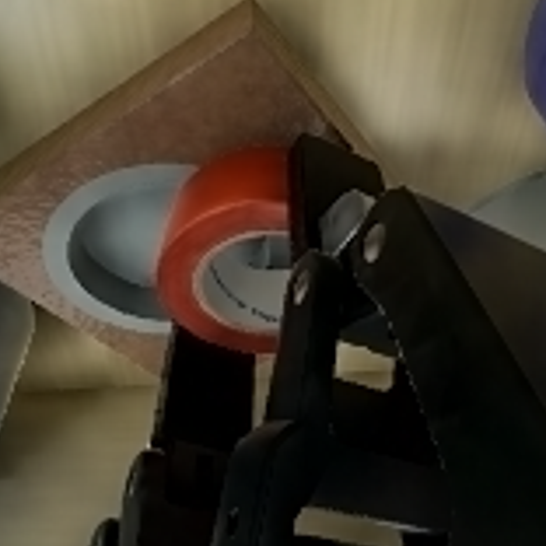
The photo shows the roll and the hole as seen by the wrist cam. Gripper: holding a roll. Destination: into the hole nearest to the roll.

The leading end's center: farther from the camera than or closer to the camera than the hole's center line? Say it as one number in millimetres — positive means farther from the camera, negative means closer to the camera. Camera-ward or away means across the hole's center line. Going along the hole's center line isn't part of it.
-16.8
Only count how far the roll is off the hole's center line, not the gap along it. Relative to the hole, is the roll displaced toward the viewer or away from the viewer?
Toward the viewer
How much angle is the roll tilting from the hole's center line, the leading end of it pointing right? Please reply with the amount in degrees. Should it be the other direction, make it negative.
4
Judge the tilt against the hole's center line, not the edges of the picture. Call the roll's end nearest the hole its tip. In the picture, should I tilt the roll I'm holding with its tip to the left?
Yes
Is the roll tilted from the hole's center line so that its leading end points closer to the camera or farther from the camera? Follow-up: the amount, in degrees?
0°
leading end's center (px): [273, 227]
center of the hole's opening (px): [171, 258]
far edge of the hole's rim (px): [173, 321]
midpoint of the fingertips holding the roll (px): [270, 226]
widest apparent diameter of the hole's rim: 202 px
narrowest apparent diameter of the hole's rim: 138 px
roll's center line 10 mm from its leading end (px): [272, 256]
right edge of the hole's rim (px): [270, 257]
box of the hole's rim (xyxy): [67, 183, 268, 321]
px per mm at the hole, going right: 3.7
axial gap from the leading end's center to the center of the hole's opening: 4.8 mm
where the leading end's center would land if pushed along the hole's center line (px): [272, 214]
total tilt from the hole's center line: 4°
